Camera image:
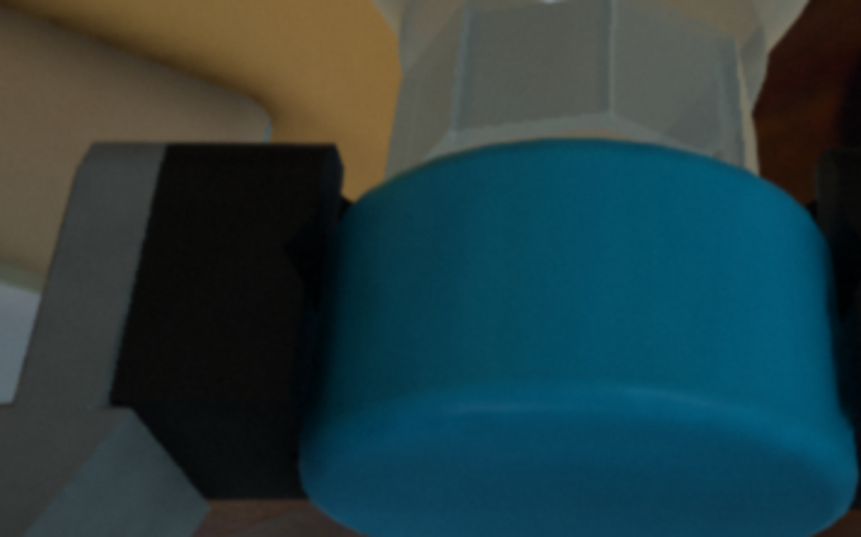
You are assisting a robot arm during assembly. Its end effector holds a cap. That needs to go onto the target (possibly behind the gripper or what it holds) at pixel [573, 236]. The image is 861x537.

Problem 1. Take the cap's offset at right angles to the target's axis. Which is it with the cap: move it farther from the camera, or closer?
Move it farther from the camera, 2.2 mm.

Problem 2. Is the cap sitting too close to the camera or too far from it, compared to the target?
Too close

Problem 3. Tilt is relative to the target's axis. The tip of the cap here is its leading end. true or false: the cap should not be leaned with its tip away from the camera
false
